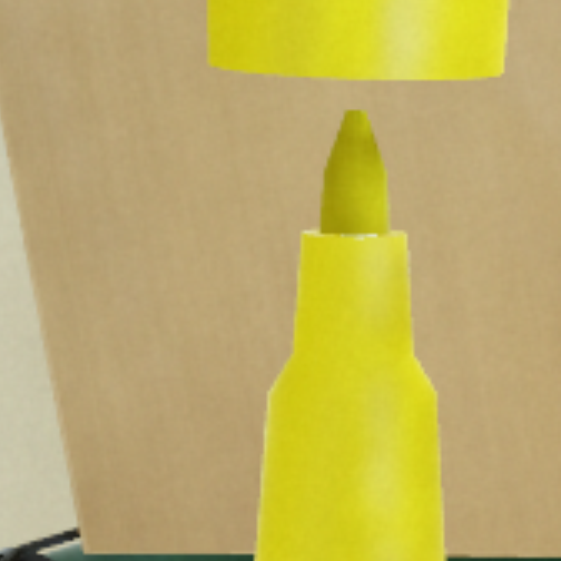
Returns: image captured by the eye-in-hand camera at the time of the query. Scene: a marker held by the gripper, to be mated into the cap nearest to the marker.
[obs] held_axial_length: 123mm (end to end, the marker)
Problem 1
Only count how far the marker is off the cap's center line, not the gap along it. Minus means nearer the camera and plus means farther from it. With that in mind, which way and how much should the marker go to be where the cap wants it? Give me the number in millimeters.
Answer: -6.1 mm
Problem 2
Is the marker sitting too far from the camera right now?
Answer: Yes
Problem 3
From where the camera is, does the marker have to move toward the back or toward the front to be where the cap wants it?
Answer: front
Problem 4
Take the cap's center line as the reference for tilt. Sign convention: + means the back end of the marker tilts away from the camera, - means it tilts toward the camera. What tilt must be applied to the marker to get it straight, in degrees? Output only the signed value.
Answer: +5
